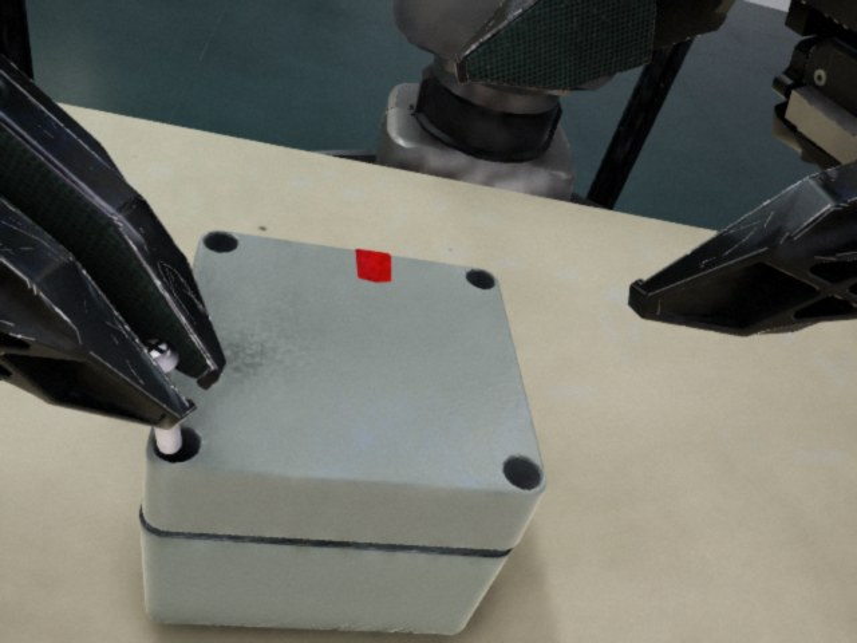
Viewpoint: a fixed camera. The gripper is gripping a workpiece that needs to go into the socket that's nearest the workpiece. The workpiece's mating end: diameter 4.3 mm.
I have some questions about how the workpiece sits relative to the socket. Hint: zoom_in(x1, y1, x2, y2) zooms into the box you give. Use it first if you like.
zoom_in(70, 290, 270, 490)
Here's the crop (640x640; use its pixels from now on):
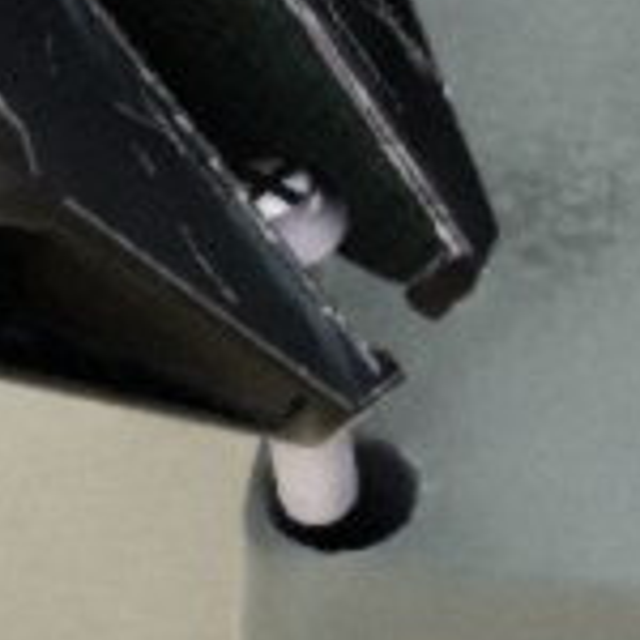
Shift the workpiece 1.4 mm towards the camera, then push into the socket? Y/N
No. That move goes the wrong way. Swing the workpiece's top 7 degrees right and 4 degrees towards the camera, pivoting on its lower end. Shift the workpiece 1.4 mm away from the camera. Then guide it straight in.
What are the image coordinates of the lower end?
(321, 503)
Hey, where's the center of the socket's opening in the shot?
(342, 491)
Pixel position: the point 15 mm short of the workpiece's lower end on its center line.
(289, 312)
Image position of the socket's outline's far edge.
(343, 436)
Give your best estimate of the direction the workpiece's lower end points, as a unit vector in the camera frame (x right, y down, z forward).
[-0.10, 0.78, 0.62]
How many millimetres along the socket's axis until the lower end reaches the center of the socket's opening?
0.7 mm
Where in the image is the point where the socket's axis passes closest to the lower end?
(342, 483)
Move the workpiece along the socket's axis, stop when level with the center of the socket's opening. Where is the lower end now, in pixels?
(321, 511)
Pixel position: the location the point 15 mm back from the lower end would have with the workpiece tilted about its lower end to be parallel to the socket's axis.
(324, 325)
